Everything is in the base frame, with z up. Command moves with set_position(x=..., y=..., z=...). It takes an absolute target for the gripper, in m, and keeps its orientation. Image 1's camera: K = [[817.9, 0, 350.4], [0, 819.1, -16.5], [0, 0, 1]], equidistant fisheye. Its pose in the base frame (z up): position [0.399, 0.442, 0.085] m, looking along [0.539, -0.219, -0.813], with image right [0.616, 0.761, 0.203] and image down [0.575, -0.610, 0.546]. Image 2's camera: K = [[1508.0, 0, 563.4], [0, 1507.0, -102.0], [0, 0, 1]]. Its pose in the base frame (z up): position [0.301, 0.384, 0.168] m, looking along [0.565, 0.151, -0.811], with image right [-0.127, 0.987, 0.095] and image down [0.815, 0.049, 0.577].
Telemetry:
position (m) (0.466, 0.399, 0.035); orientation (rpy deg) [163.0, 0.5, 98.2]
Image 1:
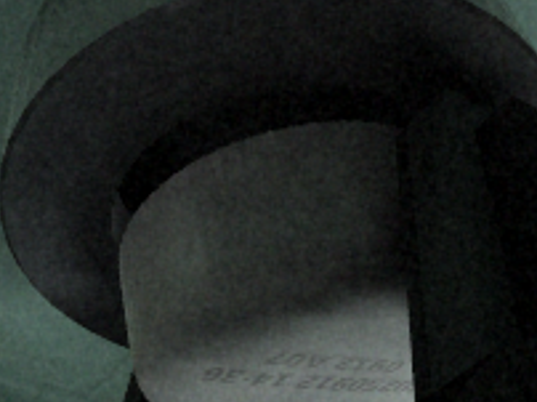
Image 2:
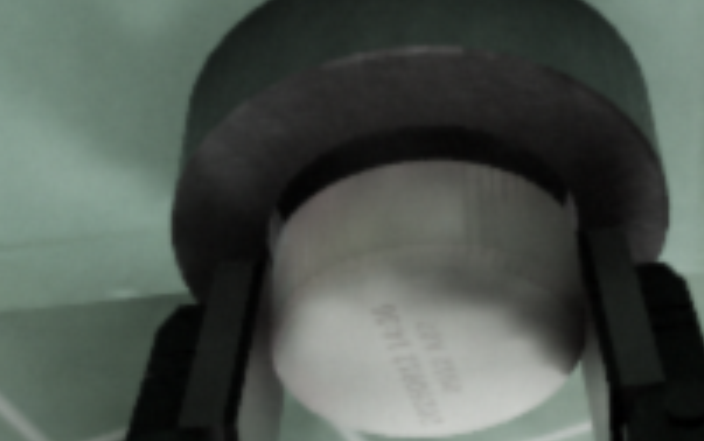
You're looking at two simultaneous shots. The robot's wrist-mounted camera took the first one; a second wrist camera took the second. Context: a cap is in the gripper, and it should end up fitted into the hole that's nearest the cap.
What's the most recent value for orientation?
[163.0, 0.5, 98.2]
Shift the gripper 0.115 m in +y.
set_position(x=0.466, y=0.514, z=0.035)
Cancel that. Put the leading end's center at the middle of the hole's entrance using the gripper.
set_position(x=0.466, y=0.399, z=0.031)
